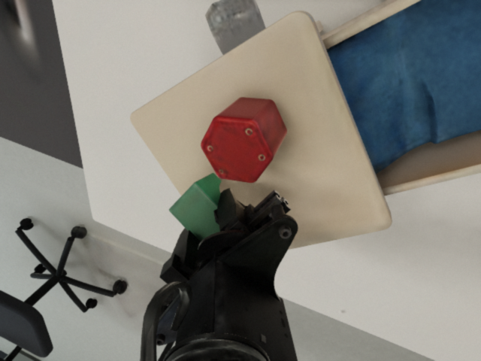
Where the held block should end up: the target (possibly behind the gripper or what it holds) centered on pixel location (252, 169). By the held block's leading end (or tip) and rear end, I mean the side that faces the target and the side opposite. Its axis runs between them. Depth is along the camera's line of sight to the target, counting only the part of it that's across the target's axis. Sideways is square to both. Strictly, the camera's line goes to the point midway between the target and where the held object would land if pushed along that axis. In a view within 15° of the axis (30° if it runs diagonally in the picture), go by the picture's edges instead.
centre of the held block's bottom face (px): (228, 213)
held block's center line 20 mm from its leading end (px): (219, 224)
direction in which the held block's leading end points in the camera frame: [0.29, -0.24, 0.93]
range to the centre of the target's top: 21.5 cm
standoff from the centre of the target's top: 19 mm
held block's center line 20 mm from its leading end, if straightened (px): (218, 230)
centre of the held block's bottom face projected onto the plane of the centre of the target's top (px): (237, 199)
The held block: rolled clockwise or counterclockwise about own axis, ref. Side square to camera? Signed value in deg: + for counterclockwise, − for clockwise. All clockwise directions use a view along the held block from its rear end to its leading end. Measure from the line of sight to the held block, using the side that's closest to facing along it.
-3.7
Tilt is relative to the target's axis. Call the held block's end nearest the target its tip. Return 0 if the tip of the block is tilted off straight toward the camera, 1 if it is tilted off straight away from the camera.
1
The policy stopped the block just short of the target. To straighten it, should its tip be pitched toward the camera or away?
Its tip should be pitched toward the camera.
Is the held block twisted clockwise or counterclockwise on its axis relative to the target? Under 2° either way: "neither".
counterclockwise
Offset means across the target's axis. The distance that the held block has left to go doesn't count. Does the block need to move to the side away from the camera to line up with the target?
No
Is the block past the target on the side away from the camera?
Yes
